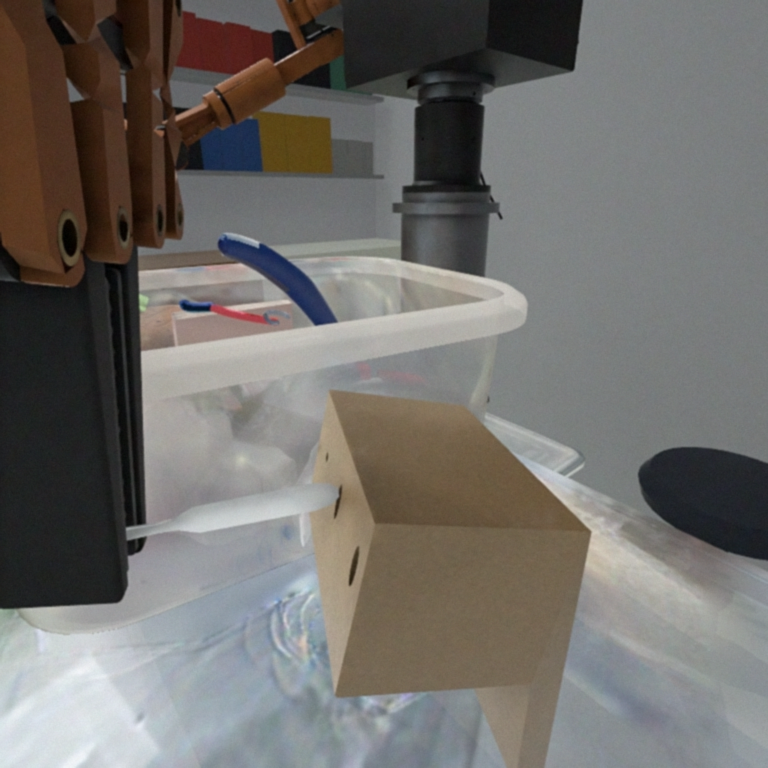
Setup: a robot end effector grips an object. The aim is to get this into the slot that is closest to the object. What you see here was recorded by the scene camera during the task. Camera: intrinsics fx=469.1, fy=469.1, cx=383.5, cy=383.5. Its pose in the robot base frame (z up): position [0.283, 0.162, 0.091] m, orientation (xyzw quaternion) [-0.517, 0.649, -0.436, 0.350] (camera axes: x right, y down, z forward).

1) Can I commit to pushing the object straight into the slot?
No. Swing the object's tail end 14° up in the image and 12° toward the camera, pivoting on its leading end. Shift the object 2.2 mm down in the image and 2.0 mm away from the camera. Then push it straight in.
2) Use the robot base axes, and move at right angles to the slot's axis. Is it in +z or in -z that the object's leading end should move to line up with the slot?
-z
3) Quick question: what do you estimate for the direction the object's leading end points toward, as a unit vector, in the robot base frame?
[-0.03, -1.00, 0.09]
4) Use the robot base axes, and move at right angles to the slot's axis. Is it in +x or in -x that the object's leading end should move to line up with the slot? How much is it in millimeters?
0.4 mm +x
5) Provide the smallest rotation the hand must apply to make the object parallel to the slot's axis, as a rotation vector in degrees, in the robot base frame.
[18, 0, 1]
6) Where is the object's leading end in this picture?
(338, 492)
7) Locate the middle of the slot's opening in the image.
(338, 501)
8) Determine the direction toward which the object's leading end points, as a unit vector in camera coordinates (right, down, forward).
[0.98, -0.16, 0.15]
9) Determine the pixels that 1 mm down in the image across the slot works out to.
4.5
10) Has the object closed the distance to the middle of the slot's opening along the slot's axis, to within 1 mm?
yes
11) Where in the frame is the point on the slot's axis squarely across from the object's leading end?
(336, 501)
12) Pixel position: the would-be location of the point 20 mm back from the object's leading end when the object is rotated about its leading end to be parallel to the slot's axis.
(246, 487)
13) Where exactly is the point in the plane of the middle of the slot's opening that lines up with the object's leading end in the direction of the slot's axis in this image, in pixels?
(340, 492)
